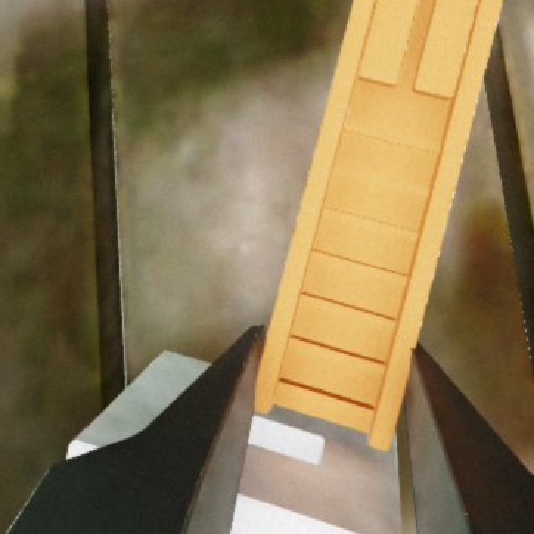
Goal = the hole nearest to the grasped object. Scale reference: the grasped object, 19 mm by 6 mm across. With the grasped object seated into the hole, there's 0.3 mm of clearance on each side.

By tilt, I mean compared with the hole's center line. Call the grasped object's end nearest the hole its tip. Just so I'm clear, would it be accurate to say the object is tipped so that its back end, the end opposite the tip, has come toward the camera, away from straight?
No
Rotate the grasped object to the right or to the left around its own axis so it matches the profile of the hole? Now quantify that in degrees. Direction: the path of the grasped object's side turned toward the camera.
Left, 2 degrees
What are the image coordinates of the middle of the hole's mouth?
[253, 429]
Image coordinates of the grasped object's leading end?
[318, 421]
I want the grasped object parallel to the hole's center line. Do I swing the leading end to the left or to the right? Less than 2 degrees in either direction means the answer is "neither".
neither
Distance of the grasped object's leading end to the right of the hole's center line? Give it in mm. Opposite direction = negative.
8.4
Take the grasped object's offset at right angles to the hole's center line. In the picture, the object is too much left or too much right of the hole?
Too much right
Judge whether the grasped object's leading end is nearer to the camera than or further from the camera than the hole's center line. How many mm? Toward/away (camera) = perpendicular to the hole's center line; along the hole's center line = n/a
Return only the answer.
Nearer, 0.6 mm
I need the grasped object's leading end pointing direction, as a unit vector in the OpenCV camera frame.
[-0.25, 0.97, -0.03]
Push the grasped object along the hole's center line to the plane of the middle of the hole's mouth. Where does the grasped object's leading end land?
[312, 448]
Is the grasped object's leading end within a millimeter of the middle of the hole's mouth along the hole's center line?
No
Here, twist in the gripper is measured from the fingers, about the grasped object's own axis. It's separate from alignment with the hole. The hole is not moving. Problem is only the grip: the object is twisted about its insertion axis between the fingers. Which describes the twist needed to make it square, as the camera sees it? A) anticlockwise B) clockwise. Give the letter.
A
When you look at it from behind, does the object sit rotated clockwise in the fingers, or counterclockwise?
clockwise
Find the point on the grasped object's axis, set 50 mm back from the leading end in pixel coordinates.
[410, 62]
